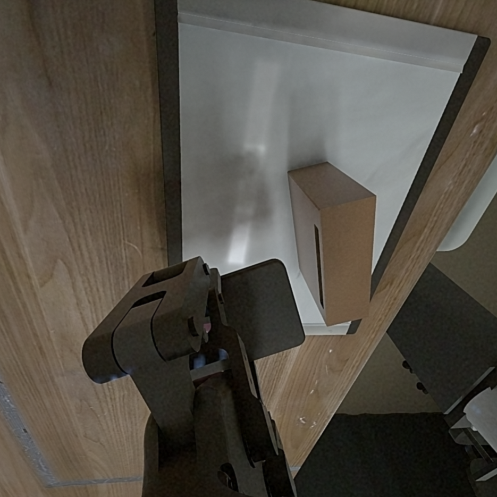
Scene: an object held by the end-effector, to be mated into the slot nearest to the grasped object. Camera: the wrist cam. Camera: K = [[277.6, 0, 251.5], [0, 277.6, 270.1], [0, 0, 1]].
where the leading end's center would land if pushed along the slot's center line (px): [327, 293]
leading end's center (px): [295, 301]
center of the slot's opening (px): [319, 270]
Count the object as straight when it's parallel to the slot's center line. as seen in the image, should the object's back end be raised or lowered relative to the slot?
it should be raised.
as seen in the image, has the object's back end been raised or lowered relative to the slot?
it's been lowered.
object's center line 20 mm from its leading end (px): [265, 311]
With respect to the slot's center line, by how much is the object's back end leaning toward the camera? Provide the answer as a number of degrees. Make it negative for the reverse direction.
-1
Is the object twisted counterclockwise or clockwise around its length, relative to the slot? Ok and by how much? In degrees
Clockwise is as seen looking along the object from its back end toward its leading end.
counterclockwise, 12 degrees
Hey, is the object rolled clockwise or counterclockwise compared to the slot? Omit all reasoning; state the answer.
counterclockwise
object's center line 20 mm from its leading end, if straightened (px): [265, 308]
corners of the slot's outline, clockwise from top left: [314, 223], [318, 229], [323, 310], [320, 302]
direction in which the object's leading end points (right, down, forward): [0.95, -0.32, -0.02]
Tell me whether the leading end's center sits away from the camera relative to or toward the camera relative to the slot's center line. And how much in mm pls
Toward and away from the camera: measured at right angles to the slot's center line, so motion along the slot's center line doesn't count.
Can't tell exactly from this view: somewhere between 13.0 mm toward and 0.0 mm. I'd look again from closer, or from another side.
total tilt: 5 degrees
